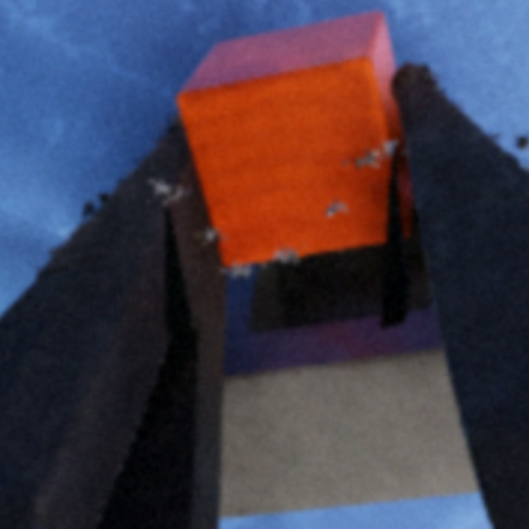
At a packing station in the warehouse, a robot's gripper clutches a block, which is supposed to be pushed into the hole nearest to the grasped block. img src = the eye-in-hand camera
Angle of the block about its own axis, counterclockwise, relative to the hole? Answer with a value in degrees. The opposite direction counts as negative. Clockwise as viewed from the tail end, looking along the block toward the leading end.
0
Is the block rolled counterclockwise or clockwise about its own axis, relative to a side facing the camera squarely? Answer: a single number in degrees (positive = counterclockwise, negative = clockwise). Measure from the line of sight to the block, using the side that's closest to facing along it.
-12
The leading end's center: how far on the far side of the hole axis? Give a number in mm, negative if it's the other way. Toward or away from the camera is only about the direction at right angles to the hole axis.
-7.0
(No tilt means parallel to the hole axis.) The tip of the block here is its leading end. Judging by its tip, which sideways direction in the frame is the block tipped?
Left
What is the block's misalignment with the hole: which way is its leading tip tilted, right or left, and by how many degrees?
Left, 2 degrees
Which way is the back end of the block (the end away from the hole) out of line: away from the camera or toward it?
Away from the camera
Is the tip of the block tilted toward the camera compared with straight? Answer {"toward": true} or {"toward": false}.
{"toward": true}
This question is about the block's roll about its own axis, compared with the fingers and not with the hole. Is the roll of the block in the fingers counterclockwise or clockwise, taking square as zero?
clockwise
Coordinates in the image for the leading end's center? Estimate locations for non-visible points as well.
(325, 216)
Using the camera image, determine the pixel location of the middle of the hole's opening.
(341, 262)
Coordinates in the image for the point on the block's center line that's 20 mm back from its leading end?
(292, 82)
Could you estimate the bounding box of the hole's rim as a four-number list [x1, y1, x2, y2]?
[246, 196, 432, 334]
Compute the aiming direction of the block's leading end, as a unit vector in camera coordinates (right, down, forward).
[0.24, 0.92, 0.30]
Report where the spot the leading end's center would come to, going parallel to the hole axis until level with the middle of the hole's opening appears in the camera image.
(347, 291)
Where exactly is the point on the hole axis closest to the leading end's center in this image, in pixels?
(320, 189)
